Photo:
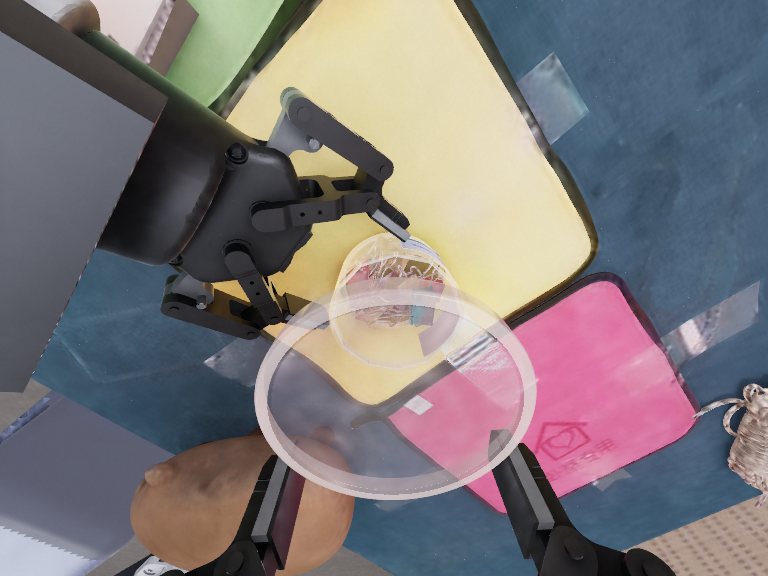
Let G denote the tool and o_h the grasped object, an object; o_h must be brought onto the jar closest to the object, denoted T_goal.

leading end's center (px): (394, 396)
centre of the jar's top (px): (396, 317)
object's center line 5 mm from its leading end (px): (395, 406)
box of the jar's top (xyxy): [332, 255, 461, 368]
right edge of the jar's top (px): (461, 309)
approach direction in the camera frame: [-0.03, -0.40, 0.92]
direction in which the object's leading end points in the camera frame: [-0.01, -0.41, 0.91]
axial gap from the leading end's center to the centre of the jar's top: 89 mm
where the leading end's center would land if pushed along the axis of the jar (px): (385, 297)
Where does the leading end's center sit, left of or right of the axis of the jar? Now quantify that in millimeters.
left, 6 mm
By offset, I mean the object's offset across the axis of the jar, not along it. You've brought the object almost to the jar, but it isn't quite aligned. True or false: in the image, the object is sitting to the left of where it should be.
True
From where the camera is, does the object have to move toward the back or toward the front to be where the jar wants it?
back
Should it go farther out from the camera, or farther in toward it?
Farther out from the camera, 17 mm.
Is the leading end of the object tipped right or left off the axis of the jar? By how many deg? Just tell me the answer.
right, 1 deg
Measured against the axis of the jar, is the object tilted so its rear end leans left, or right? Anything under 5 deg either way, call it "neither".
neither
